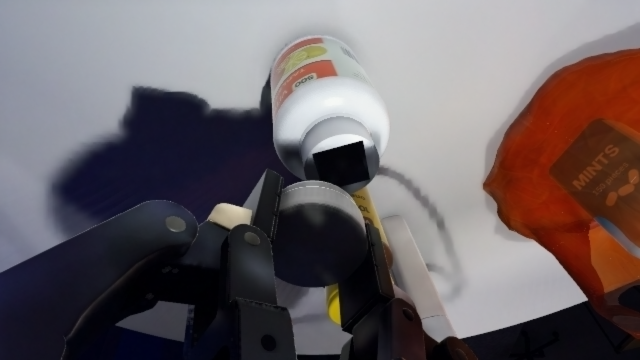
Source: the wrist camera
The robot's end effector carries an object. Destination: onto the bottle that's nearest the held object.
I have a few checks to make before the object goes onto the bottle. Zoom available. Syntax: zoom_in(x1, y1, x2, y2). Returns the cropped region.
zoom_in(220, 80, 440, 300)
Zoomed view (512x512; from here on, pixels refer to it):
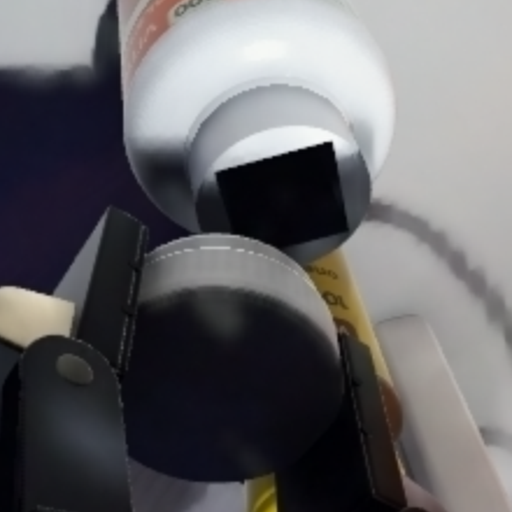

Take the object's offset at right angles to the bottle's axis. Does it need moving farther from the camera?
No.

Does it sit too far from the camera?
Yes.

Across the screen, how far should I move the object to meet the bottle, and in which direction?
16.2 mm to the right

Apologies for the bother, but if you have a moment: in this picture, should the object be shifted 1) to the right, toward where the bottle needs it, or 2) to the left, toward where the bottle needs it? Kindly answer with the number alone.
1

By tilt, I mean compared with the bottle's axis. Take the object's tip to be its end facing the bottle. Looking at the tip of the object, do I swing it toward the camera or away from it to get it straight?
Toward

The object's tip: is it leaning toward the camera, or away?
away

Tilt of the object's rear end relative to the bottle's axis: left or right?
Left

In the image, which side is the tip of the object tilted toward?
Right

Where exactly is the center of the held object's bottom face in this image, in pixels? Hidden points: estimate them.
(217, 326)

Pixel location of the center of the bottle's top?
(284, 202)

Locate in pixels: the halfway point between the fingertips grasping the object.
(215, 317)

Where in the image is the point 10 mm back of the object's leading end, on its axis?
(215, 364)

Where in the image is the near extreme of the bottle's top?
(270, 128)

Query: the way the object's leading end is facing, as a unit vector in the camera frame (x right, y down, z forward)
[0.00, -0.50, 0.87]

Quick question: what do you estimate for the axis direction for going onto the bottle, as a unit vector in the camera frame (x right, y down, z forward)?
[-0.13, -0.62, 0.77]

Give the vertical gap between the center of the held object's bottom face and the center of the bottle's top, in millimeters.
17.7

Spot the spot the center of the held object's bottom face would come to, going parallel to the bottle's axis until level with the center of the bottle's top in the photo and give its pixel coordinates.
(206, 258)

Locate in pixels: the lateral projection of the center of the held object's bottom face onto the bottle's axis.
(304, 267)

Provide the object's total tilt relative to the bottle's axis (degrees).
12
